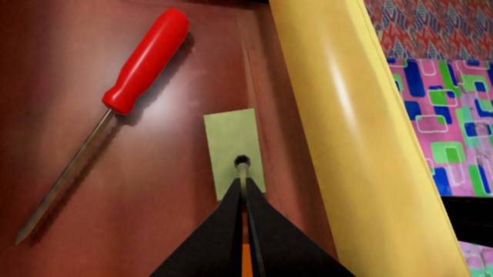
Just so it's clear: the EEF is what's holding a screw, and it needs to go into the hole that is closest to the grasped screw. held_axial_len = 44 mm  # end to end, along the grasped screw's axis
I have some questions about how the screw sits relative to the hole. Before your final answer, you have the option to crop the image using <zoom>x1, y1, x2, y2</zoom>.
<zoom>170, 120, 270, 220</zoom>
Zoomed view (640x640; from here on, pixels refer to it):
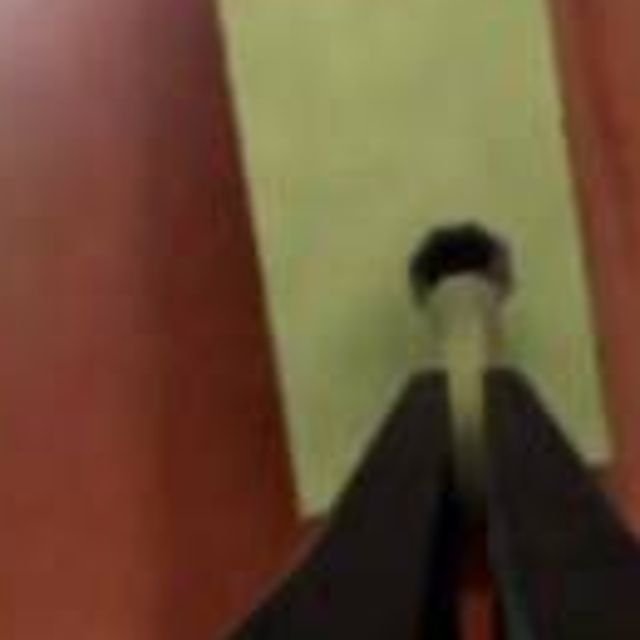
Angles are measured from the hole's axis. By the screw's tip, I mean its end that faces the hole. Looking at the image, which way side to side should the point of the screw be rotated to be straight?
Left
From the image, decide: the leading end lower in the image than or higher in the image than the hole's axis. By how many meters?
lower, 0.003 m
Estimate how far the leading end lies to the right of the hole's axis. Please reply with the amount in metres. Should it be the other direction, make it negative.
0.000
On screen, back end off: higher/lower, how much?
Lower, 9°
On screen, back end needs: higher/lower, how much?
Higher, 9°
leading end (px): [464, 305]
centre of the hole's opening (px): [461, 275]
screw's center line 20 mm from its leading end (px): [466, 388]
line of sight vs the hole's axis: 12°
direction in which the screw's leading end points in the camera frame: [-0.03, -0.23, 0.97]
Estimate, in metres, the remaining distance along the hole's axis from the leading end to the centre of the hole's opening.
Hard to tell from nearly end-on: about 0.000 to 0.005 m. A look from the side would settle it.
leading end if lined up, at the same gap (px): [461, 276]
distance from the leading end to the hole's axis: 0.003 m
